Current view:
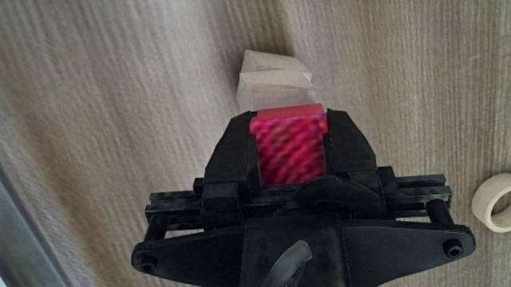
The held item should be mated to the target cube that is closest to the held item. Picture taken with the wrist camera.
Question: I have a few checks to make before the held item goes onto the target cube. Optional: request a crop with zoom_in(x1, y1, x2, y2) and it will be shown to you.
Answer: zoom_in(210, 30, 380, 200)
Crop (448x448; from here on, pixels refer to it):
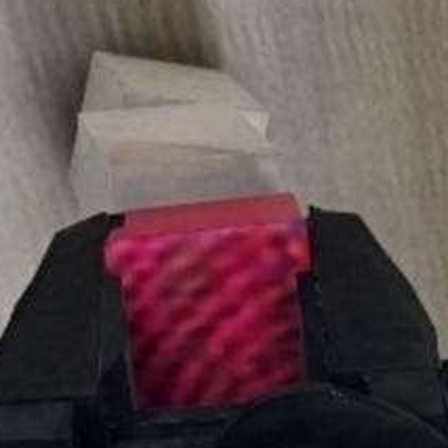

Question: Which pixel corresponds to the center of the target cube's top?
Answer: [196, 238]

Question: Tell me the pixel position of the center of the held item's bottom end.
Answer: [217, 287]

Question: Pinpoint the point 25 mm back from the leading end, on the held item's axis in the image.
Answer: [215, 324]

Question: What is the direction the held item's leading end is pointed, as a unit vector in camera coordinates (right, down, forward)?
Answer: [0.09, -0.23, 0.97]

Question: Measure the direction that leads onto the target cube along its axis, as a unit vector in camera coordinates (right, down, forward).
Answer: [-0.22, -0.43, 0.88]

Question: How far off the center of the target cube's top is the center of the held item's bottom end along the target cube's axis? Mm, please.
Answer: 13.0 mm

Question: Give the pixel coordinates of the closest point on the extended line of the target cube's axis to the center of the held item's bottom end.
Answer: [217, 269]

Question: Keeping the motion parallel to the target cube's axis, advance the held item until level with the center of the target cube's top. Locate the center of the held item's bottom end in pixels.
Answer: [195, 255]

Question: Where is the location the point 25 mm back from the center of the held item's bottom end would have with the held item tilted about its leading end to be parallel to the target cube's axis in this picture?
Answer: [266, 358]

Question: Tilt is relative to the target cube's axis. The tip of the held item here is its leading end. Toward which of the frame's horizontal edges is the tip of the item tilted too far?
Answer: Toward the bottom edge

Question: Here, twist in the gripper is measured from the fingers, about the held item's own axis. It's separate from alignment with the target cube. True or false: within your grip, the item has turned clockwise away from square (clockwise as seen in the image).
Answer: False

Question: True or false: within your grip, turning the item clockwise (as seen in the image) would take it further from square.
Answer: False

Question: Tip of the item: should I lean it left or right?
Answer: Left.

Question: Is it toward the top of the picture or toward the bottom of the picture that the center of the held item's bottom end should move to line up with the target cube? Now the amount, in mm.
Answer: Up, 3.2 mm

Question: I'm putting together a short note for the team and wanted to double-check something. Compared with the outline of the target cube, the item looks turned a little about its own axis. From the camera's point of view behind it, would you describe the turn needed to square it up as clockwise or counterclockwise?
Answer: Clockwise

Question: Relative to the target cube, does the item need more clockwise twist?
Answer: Yes.
